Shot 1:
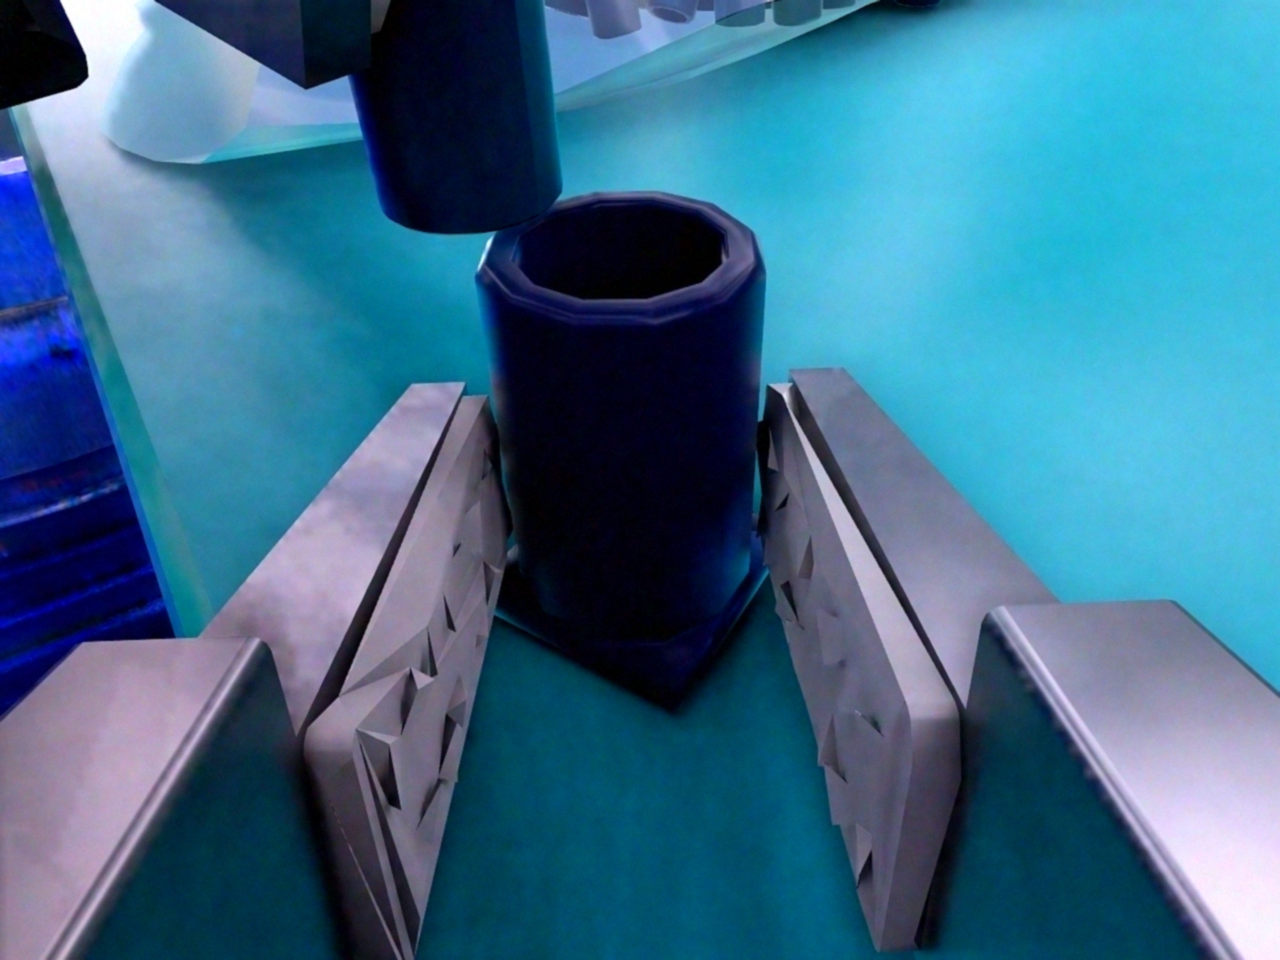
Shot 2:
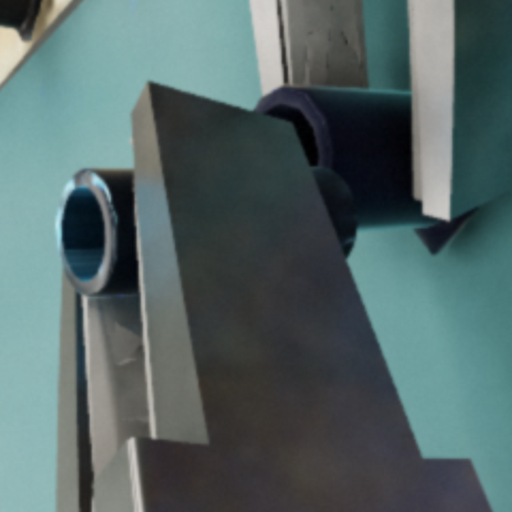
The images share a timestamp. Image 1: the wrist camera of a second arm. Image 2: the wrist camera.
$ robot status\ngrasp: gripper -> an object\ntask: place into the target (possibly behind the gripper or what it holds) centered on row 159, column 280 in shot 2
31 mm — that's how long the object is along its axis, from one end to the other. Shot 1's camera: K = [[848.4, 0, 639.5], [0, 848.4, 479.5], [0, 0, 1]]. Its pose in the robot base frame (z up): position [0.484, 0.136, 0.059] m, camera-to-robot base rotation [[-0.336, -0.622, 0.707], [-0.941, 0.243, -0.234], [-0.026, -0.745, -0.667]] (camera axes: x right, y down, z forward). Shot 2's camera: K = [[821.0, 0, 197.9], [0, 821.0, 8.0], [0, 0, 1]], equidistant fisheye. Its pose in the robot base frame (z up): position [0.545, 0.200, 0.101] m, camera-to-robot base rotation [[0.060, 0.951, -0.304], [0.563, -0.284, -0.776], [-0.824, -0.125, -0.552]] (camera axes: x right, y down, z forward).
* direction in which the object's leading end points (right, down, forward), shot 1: [0.04, 0.76, 0.65]
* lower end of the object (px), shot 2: [321, 219]

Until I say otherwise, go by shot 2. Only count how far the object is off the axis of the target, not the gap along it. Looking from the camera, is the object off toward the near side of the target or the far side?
Near side

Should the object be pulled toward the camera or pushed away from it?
pushed
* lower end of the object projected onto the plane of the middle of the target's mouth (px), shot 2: [328, 219]

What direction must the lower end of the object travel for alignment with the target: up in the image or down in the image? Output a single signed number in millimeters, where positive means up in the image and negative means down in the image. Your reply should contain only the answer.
7.5
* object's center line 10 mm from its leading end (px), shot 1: [446, 41]
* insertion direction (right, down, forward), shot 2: [0.82, 0.12, 0.55]

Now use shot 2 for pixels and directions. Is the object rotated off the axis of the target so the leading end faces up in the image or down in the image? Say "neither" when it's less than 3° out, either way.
neither

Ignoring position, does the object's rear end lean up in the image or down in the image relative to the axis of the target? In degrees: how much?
1° down
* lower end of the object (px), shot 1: [473, 199]
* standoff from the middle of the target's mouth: 1.1 mm
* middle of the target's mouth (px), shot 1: [620, 245]
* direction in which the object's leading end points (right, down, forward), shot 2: [0.82, 0.11, 0.56]

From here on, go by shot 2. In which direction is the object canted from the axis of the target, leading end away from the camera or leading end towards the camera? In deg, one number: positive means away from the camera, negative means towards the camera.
1

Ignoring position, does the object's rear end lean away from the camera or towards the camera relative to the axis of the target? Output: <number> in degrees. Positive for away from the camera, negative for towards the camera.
-1
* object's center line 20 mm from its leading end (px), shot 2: [178, 229]
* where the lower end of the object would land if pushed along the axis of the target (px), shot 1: [476, 214]

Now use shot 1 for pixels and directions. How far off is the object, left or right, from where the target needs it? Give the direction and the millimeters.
9.5 mm left

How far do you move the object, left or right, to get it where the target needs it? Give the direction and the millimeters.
9.5 mm right
